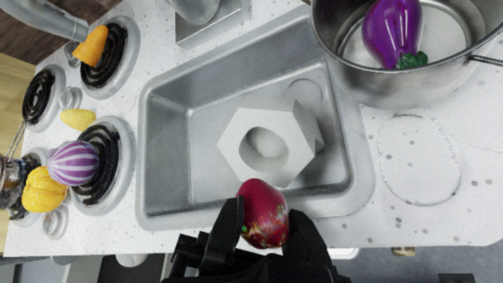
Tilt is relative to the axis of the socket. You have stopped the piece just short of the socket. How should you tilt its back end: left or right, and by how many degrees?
Left, 12°
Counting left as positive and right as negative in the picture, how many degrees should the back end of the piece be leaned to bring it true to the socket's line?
12°
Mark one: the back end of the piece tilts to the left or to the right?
right
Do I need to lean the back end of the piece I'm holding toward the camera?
No.
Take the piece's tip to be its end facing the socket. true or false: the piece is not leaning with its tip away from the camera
false
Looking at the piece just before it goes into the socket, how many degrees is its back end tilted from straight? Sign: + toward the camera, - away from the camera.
+15°
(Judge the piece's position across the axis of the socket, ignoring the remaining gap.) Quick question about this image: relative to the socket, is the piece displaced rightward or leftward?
It's displaced rightward.
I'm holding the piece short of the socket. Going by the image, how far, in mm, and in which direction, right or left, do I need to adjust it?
9.7 mm, left
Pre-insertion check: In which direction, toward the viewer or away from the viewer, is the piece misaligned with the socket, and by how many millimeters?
Away from the viewer, 24.2 mm
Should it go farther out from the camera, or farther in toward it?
Farther in toward the camera, 24.2 mm.
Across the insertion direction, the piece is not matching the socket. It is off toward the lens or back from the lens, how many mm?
Back from the lens, 24.2 mm.
